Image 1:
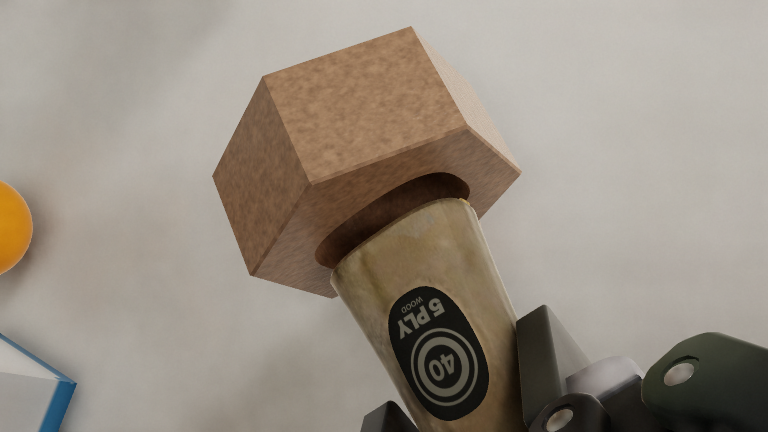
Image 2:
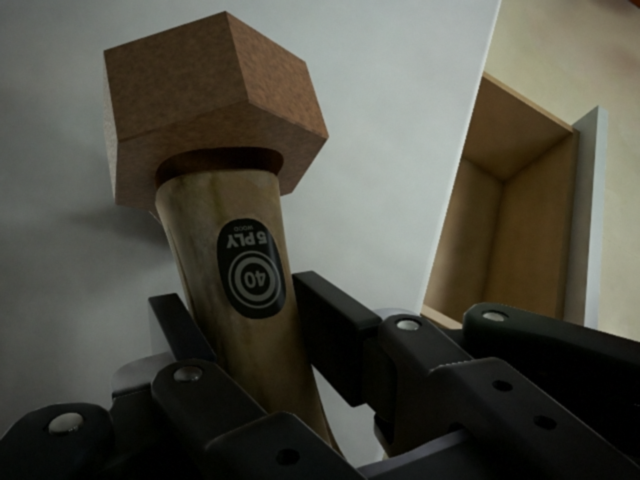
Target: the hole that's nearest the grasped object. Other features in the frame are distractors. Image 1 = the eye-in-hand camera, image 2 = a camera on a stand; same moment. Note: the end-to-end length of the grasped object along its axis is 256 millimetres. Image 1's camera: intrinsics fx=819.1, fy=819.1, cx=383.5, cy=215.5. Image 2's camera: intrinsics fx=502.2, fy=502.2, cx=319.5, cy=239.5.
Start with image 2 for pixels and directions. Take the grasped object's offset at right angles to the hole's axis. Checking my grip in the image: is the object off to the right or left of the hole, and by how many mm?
Left, 1.8 mm
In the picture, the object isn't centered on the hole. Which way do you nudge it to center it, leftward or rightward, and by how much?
Rightward, 1.8 mm
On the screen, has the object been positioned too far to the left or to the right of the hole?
It has been positioned too far to the left.
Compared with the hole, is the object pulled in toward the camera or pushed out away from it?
Pushed out
